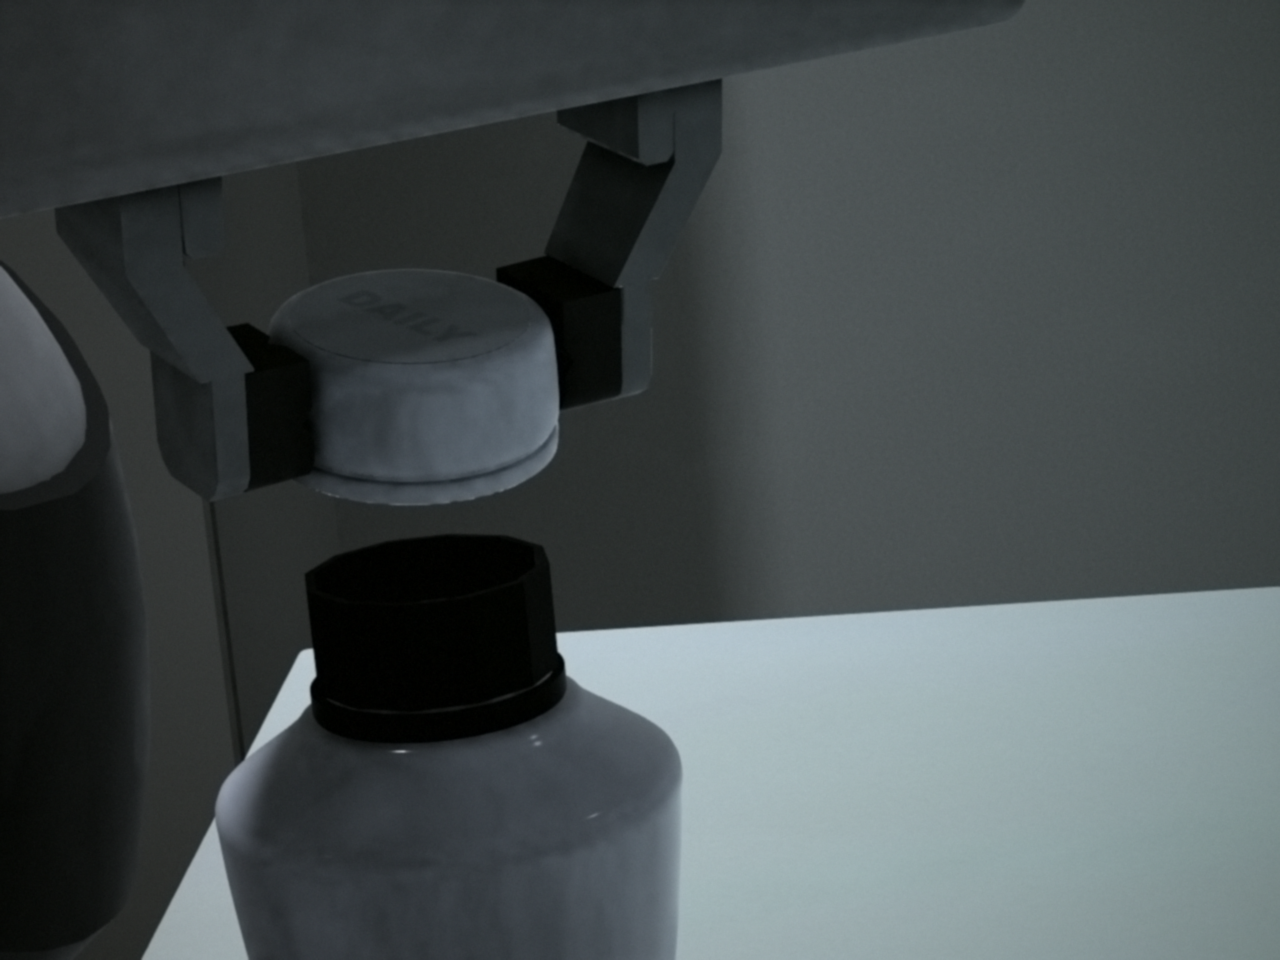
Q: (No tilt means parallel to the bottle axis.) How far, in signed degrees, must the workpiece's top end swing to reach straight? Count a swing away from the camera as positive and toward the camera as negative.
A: +12°
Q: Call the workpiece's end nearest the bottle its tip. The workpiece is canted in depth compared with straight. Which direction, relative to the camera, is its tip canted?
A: Away from the camera
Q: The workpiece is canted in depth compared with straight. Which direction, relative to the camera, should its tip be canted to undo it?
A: Toward the camera
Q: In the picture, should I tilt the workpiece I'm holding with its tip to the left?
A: No
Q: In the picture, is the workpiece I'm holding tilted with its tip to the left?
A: Yes
